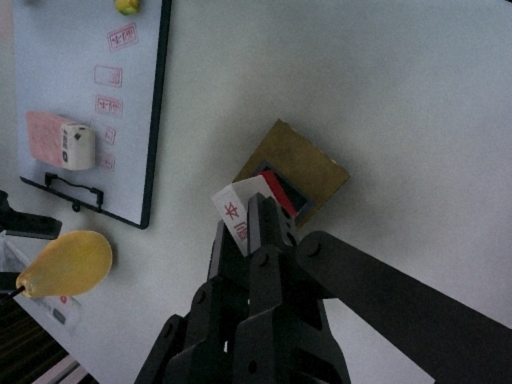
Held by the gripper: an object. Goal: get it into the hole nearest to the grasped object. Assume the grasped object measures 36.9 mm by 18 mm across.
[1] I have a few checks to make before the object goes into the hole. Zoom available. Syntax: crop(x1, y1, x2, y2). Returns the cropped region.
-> crop(190, 120, 330, 260)
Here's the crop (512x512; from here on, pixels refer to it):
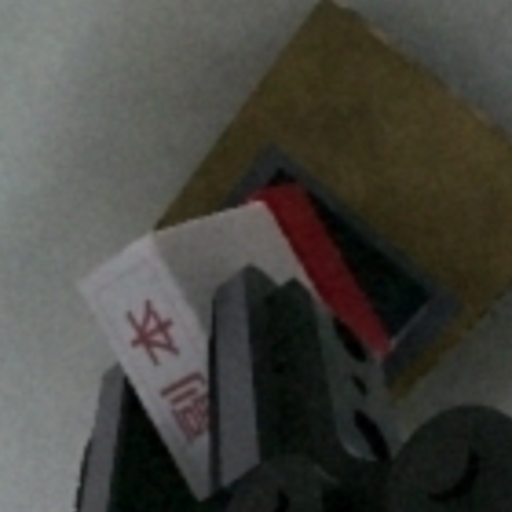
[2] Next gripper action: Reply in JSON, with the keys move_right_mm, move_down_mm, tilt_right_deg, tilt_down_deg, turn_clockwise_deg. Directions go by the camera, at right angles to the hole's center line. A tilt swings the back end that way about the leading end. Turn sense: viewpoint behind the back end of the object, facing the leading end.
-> {"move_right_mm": 0.3, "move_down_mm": -0.3, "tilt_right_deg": 1, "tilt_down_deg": 2, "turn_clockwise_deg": -19}
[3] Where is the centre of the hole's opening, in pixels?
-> (322, 273)
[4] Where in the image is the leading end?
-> (307, 285)
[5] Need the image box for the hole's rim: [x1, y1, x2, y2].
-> [216, 166, 437, 379]
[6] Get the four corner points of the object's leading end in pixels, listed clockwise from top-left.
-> (225, 227), (298, 181), (394, 347), (316, 386)
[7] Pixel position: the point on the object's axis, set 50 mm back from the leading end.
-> (213, 344)
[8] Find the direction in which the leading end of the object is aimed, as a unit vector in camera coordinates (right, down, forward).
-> [0.34, -0.14, 0.93]
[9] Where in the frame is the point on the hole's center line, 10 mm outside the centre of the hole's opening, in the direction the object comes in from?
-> (311, 282)
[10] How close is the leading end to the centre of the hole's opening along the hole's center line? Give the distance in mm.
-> Can't tell exactly at this size: roughly 9 to 28 mm. A closer look would help.
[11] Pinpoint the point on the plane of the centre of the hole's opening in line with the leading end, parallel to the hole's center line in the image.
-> (321, 274)
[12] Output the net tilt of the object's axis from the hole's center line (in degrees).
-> 2 deg
